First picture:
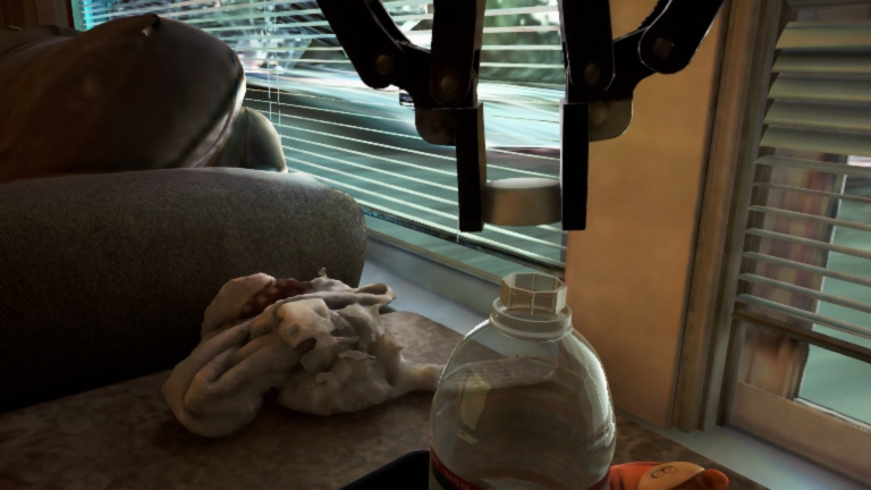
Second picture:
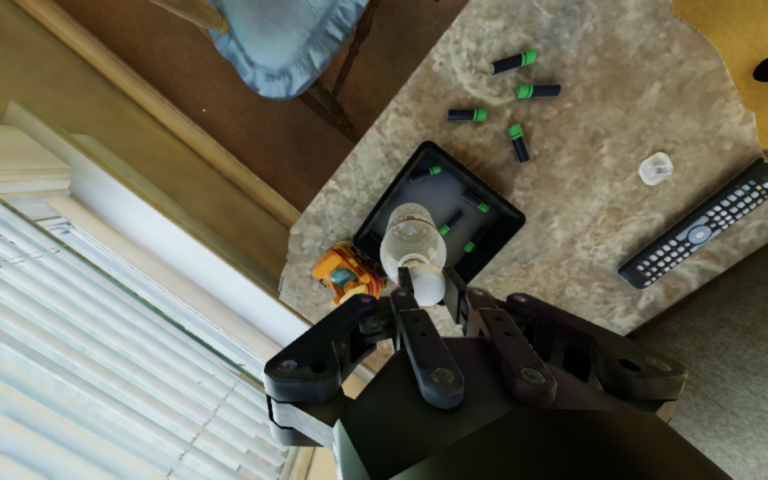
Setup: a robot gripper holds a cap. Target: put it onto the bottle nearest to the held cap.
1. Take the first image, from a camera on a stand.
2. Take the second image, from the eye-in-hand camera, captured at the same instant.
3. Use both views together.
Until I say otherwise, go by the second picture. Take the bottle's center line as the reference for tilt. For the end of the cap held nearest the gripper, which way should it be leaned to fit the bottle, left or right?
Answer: left

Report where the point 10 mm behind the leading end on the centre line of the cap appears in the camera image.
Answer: (426, 289)

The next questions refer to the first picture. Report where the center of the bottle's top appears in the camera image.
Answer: (534, 282)

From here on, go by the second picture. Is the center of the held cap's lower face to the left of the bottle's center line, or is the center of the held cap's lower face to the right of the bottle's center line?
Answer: Right

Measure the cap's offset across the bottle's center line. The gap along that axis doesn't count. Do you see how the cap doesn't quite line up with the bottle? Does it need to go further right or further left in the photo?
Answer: It needs to go further left.

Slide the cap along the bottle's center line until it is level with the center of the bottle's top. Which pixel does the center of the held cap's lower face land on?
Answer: (421, 267)

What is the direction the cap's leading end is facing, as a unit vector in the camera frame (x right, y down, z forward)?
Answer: [-0.01, -0.33, 0.95]

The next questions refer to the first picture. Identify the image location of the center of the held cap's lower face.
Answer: (523, 217)

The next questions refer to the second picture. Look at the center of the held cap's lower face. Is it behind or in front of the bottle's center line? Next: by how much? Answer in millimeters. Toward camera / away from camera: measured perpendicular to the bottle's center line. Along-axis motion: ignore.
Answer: 6.7 mm in front

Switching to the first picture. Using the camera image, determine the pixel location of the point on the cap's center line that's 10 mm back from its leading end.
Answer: (522, 185)

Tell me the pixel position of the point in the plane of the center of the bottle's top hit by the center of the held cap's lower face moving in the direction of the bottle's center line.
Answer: (517, 288)

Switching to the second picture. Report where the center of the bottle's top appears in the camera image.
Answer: (414, 276)

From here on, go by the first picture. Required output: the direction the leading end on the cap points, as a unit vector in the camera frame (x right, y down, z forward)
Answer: [0.05, 0.97, 0.23]

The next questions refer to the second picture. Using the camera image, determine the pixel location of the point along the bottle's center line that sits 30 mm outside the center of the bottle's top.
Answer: (416, 296)

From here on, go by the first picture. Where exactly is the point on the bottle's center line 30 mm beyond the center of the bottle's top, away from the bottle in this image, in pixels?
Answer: (542, 193)

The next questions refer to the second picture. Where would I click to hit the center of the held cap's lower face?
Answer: (424, 281)

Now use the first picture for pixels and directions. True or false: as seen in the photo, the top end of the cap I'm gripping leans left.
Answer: True
